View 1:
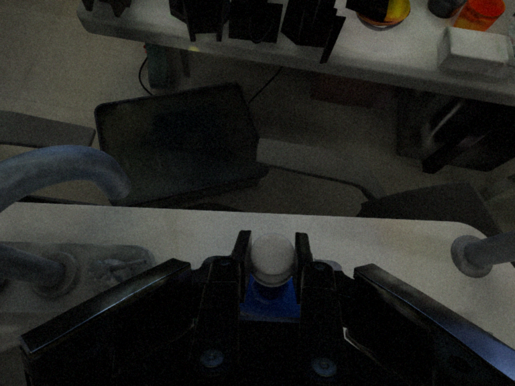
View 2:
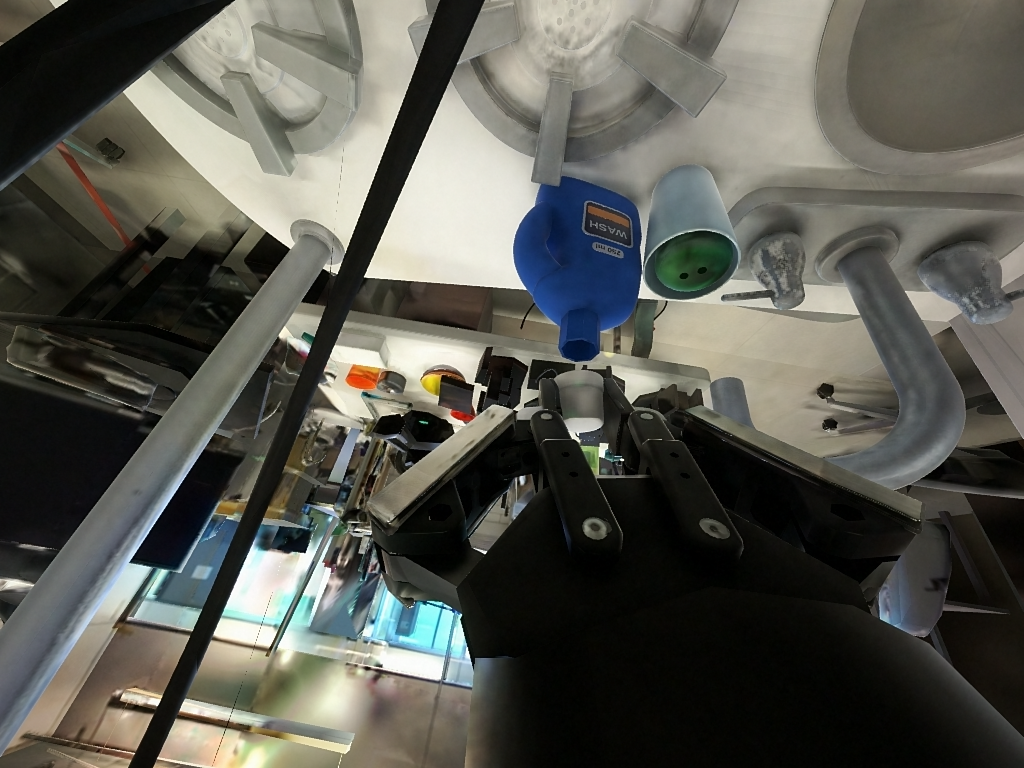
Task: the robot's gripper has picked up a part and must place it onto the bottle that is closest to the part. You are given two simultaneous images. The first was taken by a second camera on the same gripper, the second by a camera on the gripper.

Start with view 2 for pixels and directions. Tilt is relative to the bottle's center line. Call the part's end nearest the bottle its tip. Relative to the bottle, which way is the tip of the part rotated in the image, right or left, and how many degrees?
Left, 7 degrees
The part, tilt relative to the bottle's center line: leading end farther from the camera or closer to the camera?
closer
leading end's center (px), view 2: (577, 382)
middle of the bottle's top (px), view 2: (578, 350)
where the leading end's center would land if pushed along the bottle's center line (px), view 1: (269, 266)
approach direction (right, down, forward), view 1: [-0.10, 0.35, 0.93]
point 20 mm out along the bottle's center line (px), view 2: (576, 385)
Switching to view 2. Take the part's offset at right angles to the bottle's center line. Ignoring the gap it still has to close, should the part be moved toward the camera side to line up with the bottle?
Yes
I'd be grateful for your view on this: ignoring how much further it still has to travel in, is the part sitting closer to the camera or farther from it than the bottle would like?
farther
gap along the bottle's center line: 12.1 mm
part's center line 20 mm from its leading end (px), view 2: (580, 419)
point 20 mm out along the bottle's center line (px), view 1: (276, 281)
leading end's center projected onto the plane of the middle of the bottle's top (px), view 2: (578, 362)
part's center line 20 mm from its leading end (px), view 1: (272, 254)
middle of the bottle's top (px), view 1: (270, 284)
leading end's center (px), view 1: (272, 263)
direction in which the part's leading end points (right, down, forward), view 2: [0.02, -0.89, 0.46]
